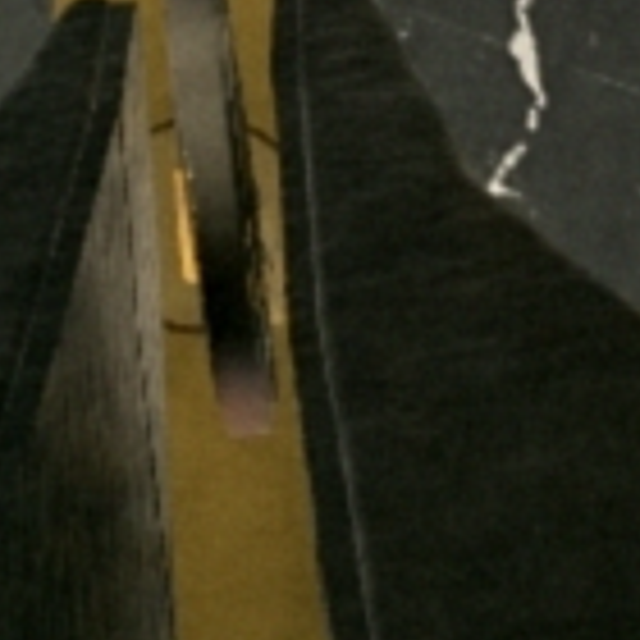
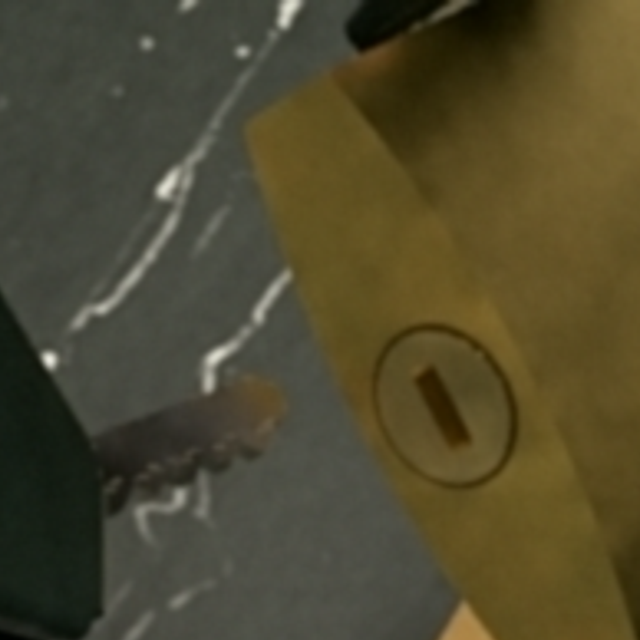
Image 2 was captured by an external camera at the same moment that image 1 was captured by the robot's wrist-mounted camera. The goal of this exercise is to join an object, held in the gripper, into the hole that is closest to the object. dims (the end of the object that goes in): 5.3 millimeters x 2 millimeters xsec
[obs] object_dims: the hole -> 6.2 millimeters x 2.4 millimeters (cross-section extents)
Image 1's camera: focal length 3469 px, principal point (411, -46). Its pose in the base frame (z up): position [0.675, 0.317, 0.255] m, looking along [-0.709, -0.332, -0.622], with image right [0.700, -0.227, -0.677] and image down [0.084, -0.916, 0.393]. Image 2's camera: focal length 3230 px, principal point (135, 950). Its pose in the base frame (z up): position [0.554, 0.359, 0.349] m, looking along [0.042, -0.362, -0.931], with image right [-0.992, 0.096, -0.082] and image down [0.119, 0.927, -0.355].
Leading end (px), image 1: (263, 288)
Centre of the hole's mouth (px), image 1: (200, 223)
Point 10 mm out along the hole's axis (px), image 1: (185, 177)
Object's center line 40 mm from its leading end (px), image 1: (211, 175)
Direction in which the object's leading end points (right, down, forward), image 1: [0.01, 0.20, 0.98]
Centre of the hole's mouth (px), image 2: (442, 408)
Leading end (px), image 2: (275, 398)
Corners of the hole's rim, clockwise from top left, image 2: (408, 374), (432, 361), (476, 442), (452, 454)
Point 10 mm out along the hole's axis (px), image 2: (359, 460)
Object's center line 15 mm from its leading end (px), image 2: (126, 458)
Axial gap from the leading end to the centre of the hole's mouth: 10.8 mm
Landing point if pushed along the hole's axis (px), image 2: (366, 345)
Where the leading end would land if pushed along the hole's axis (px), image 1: (276, 331)
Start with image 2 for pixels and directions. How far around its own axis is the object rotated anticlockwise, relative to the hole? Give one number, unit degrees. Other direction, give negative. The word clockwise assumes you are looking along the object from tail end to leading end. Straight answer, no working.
+2
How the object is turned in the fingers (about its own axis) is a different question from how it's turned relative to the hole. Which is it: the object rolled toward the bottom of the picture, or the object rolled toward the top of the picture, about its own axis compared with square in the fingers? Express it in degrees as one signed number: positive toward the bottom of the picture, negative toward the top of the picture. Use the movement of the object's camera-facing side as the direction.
-5
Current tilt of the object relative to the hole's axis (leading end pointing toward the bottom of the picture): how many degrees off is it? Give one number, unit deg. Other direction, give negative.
+6
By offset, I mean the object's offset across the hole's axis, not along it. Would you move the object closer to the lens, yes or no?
Yes
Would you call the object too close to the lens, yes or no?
No
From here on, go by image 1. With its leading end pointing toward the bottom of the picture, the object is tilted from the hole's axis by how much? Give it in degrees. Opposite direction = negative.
-6
